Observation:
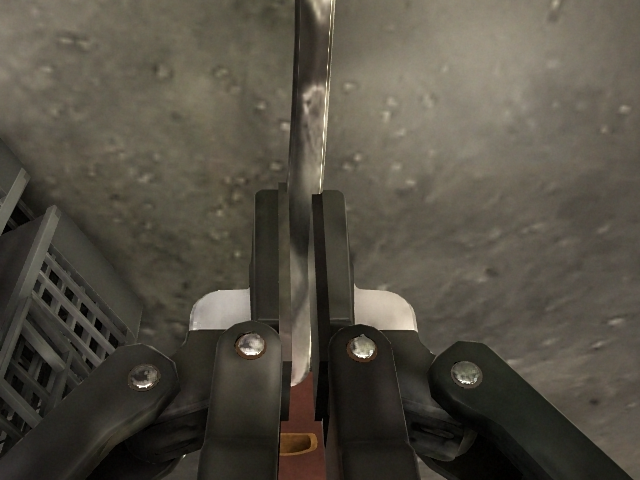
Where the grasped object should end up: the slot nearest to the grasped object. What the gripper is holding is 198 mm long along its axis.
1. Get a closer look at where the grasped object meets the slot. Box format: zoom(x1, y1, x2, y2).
zoom(140, 220, 400, 480)
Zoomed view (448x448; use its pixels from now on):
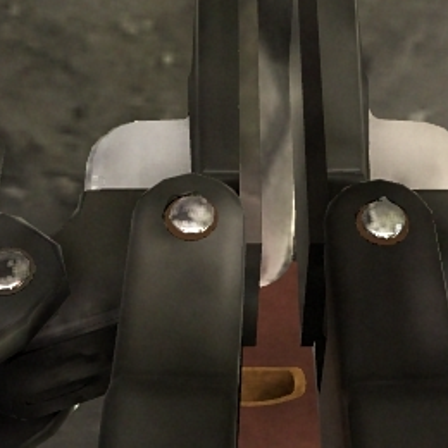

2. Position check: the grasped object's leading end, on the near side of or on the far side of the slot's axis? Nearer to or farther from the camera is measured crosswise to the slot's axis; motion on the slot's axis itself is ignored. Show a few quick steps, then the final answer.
Leading end at (256, 282), slot at (249, 386)
Gap along the axis ≈ 29.7 mm
Pushed straight in, it lands at (249, 393)
Its miss has a component of 7.0 px to the near side
Scale that way ≈ 4.27 px/mm
Offset = 7.0 / 4.27 = 1.6 mm
Final answer: Near side

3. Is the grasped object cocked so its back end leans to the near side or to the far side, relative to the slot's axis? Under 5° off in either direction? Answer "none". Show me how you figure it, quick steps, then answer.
If it were straight, the grasped object would be seen about 44° from end-on
It's seen about 31° from end-on
Its back end leans 44 - 31 = 13° to the near side, so its leading end points to the far side
Final answer: Near side
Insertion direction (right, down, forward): [-0.06, 0.81, 0.58]
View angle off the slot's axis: 39°
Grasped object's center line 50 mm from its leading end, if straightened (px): (269, 52)
